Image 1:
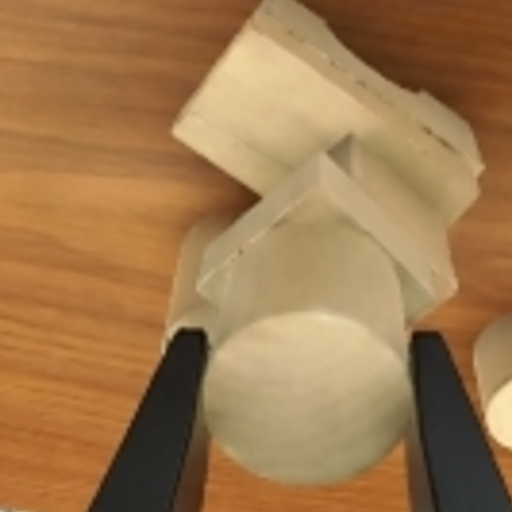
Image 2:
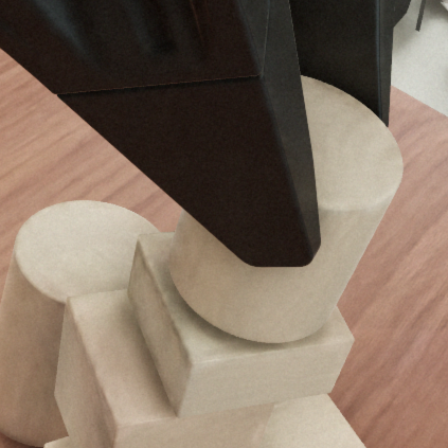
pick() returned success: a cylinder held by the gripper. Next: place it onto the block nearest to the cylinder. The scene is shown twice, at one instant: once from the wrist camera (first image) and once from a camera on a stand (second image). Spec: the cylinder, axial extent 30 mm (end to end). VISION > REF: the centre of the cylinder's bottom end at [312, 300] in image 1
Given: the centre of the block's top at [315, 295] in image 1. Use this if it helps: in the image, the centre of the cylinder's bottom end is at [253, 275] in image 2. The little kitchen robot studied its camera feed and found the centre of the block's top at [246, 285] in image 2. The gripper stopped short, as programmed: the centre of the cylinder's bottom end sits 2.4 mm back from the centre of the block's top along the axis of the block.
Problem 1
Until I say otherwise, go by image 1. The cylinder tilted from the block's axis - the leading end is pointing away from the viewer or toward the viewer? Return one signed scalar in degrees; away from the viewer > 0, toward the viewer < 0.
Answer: 4
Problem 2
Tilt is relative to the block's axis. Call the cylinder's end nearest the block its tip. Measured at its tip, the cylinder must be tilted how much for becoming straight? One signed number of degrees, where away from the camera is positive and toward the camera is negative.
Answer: -4°
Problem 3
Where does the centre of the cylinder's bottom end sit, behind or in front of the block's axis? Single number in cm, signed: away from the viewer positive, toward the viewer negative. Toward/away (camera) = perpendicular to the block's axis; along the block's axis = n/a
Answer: -0.05
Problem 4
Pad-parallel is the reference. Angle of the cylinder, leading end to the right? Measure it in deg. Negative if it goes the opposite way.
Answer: 0
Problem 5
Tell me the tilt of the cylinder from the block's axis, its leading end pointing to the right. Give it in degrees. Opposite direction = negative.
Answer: 0
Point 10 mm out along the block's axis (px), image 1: [313, 329]
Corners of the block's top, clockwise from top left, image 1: [192, 289], [319, 183], [438, 300], [312, 392]
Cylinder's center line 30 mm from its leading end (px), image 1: [308, 404]
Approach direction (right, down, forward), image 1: [0.05, -0.43, 0.90]
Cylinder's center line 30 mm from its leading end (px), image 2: [312, 139]
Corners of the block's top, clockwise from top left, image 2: [136, 232], [292, 219], [357, 339], [191, 363]
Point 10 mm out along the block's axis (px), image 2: [259, 242]
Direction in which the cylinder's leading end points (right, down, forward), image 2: [-0.34, 0.58, 0.74]
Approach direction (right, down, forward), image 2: [-0.27, 0.62, 0.73]
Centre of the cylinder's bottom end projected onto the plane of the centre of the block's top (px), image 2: [250, 285]
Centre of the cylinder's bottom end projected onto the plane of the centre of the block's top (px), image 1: [313, 292]
